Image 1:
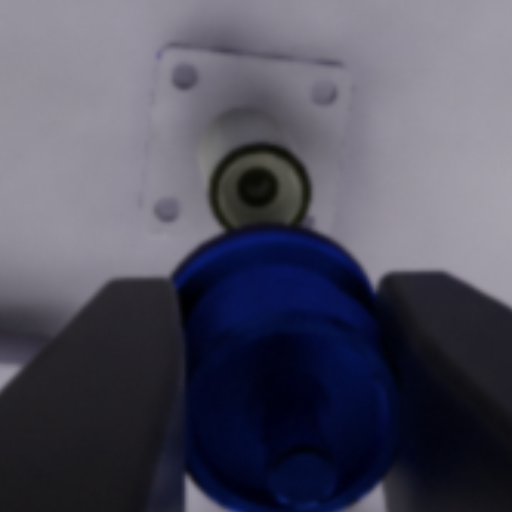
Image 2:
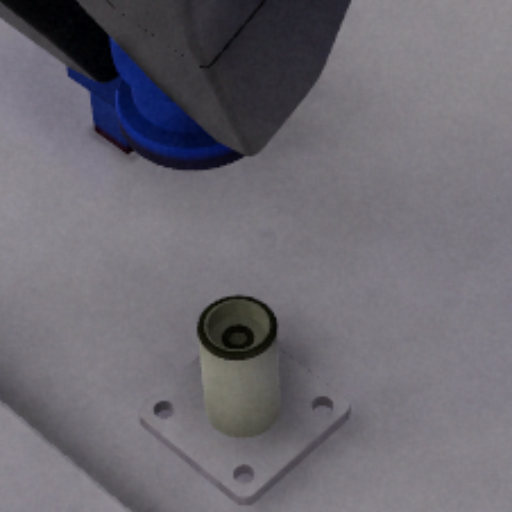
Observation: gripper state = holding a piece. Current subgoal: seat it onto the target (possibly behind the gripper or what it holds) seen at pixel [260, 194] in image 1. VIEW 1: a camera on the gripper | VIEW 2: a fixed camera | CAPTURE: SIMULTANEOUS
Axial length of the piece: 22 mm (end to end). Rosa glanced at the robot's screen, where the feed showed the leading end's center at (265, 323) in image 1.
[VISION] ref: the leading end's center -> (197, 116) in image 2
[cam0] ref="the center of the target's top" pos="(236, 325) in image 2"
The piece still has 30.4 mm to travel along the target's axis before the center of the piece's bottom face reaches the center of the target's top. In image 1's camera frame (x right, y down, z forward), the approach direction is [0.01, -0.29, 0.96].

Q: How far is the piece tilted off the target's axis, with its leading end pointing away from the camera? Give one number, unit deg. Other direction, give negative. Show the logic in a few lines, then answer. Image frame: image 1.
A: If it were straight, the piece would be seen about 20° from end-on
It's seen about 23° from end-on
Its tail end leans 23 - 20 = 3° farther from the camera, so its leading end points closer to the camera
So: -3
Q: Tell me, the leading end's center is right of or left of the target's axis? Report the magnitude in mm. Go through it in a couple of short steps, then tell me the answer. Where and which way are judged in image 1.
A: Leading end at (265, 323), target at (260, 194)
Gap along the axis ≈ 30.4 mm
Pushed straight on, it lands at (232, 202)
Its miss has a component of 28.9 px left
Scale that way ≈ 12.25 px/mm
Offset = 28.9 / 12.25 = 2.4 mm
So: 2.4 mm left
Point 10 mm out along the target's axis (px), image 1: (271, 228)
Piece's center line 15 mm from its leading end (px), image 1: (290, 421)
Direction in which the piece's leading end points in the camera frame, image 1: [0.01, -0.33, 0.94]
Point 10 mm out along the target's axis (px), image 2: (232, 263)
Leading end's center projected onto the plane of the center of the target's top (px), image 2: (216, 319)
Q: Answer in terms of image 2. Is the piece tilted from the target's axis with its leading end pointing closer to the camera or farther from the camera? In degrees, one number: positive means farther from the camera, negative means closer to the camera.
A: +2
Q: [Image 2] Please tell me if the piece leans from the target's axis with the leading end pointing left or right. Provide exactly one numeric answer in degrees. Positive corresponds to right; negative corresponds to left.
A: +2
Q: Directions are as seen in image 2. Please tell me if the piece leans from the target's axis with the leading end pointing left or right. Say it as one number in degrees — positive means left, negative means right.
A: -2
